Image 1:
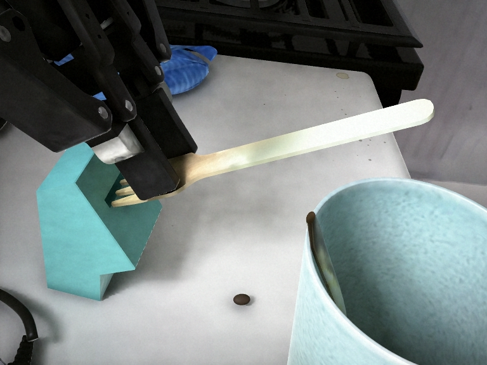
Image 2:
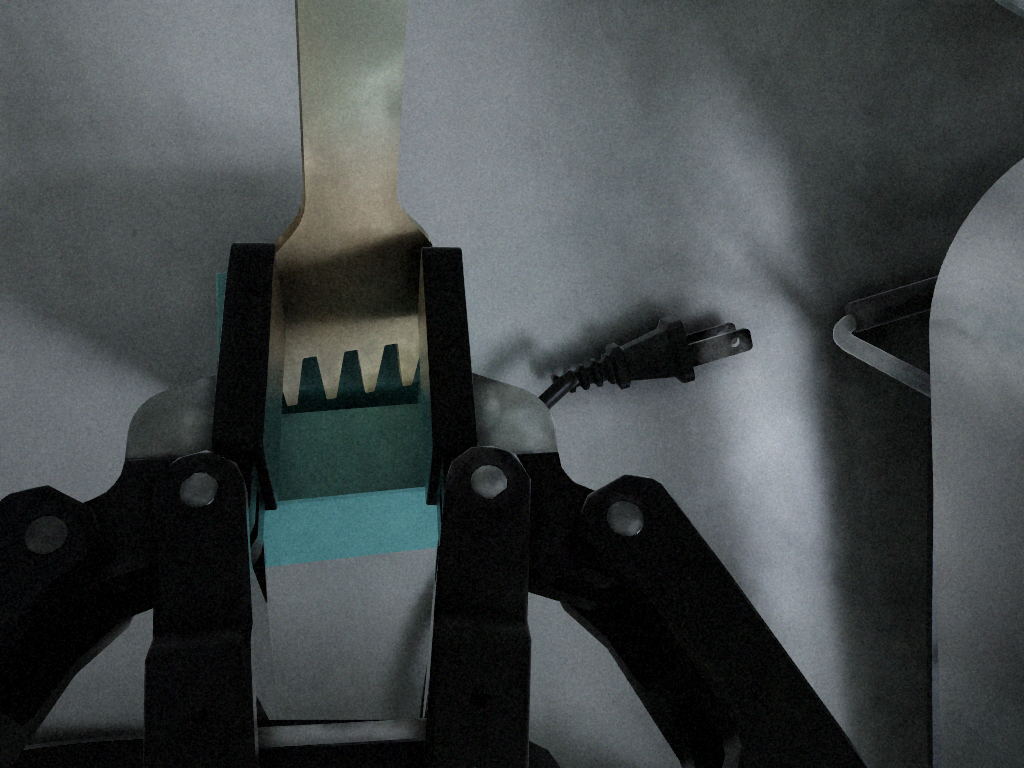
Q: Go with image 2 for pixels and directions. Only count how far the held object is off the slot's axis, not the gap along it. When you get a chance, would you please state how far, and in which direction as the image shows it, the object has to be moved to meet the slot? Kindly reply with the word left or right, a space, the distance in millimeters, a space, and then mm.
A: left 2 mm
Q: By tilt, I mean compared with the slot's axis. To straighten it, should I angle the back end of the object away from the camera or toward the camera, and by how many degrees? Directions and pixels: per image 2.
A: Away from the camera, 2 degrees
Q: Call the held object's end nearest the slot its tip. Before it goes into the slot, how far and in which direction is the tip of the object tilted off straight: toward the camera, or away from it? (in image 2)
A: 2° away from the camera
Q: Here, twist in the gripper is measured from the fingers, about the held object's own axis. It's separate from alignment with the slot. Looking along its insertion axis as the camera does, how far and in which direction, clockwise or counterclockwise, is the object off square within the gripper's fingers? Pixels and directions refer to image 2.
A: It's 12° counterclockwise off square in the fingers.
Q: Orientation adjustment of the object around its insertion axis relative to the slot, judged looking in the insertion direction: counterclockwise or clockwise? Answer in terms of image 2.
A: clockwise
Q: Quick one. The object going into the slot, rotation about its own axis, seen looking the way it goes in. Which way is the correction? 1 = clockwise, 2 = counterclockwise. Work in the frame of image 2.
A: 1
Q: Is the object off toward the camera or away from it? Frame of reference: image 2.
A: away
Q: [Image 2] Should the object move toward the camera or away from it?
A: toward
